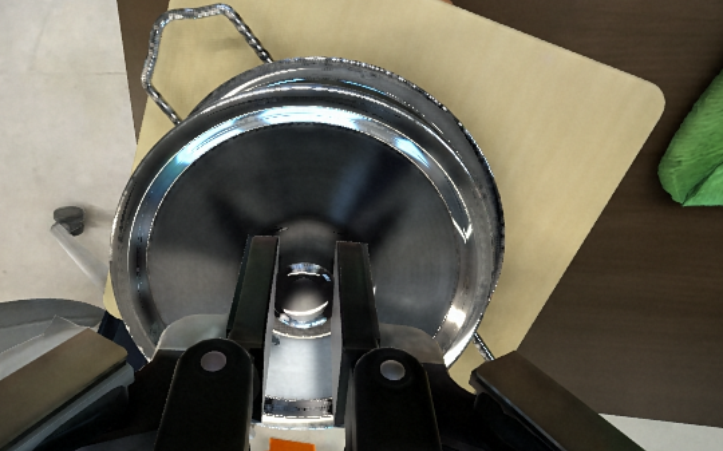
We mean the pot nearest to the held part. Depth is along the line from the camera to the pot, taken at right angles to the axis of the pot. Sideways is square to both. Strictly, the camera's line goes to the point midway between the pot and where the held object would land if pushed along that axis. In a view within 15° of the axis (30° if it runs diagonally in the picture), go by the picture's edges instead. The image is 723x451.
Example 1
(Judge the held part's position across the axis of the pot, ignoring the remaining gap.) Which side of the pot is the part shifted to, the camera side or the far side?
The far side, 5 mm.

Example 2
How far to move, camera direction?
5 mm toward the camera.

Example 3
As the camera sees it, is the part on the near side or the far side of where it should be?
the far side

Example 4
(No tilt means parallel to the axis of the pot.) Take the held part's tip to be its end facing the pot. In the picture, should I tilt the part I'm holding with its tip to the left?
No

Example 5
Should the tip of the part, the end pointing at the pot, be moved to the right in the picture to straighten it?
Yes

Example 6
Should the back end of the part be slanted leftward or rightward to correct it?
It should be slanted leftward.
